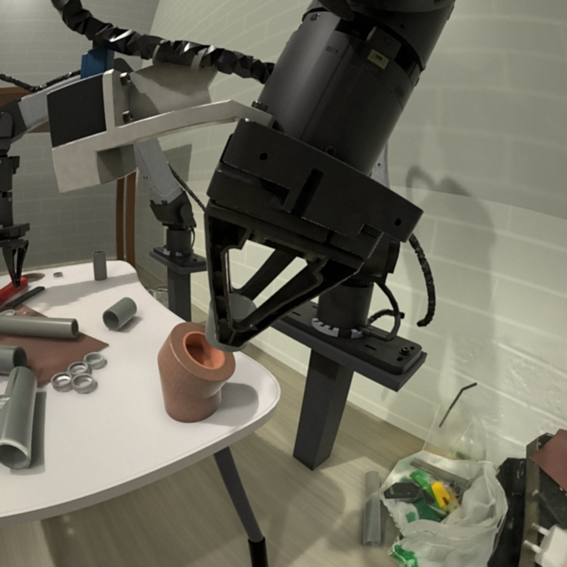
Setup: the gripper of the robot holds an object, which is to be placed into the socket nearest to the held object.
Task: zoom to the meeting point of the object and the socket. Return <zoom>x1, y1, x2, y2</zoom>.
<zoom>110, 300, 280, 470</zoom>
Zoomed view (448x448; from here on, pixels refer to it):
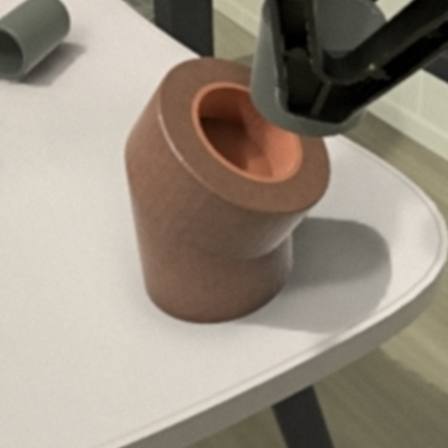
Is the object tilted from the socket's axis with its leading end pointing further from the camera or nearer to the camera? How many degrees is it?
further, 9.8 degrees
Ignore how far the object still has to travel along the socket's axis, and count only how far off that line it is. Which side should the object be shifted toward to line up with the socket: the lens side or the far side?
the far side
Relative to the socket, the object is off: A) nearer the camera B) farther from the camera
A
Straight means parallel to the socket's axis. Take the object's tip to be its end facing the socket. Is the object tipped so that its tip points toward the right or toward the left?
Its tip points toward the right.
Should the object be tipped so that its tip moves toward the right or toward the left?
Its tip should move toward the left.
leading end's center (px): [308, 96]
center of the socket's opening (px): [248, 130]
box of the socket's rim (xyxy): [197, 87, 296, 177]
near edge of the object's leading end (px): [285, 132]
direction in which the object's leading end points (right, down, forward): [-0.27, 0.84, 0.47]
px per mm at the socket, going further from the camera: 2.4
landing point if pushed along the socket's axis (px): [239, 180]
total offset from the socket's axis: 18.4 mm
